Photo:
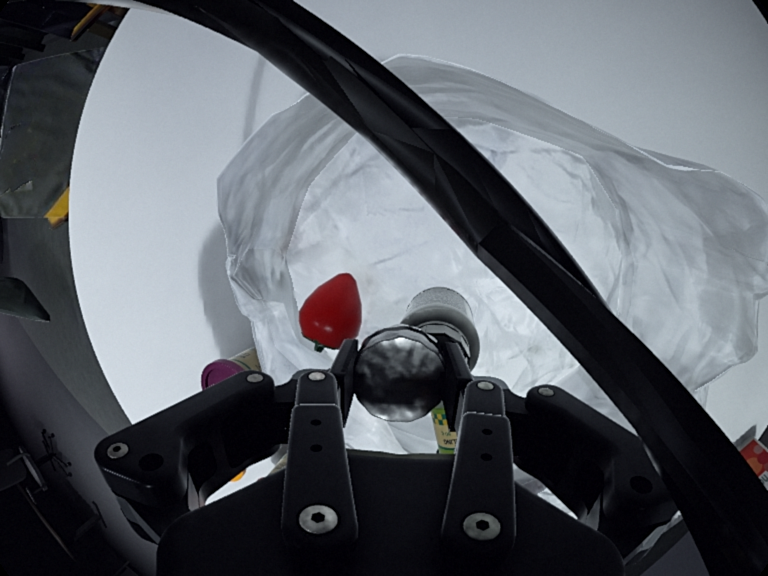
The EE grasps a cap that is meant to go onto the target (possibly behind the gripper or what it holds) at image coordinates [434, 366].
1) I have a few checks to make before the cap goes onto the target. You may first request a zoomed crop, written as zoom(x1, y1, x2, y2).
zoom(310, 270, 540, 500)
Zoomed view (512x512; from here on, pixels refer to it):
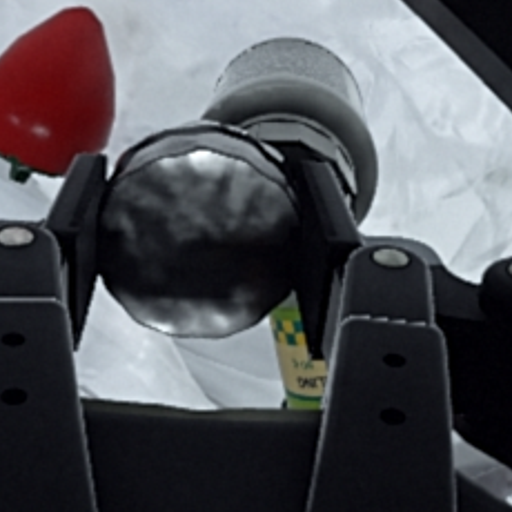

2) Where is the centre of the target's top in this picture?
(276,214)

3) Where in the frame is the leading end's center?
(200,217)

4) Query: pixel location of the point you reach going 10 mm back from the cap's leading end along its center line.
(199,238)

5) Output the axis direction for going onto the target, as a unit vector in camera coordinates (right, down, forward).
[0.19, -0.18, 0.97]

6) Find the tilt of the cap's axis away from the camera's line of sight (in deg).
23.1

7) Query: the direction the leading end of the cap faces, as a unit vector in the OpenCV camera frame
[0.07, -0.16, 0.99]

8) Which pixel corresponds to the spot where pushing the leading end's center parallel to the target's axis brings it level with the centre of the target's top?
(206,199)

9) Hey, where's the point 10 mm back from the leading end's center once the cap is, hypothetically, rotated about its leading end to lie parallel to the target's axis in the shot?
(192,239)

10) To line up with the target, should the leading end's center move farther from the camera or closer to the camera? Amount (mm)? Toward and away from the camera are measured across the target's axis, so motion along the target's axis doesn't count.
0.1 mm farther

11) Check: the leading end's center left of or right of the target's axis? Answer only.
left

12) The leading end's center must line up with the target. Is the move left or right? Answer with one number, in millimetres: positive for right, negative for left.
14.9

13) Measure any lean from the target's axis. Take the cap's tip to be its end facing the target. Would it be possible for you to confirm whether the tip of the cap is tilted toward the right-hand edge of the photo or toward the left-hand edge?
It is tilted toward the left-hand edge.

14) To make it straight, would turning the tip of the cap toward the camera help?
Yes

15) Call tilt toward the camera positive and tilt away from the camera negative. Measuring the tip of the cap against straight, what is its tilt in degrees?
-2.7°

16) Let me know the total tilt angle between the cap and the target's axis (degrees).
7.2
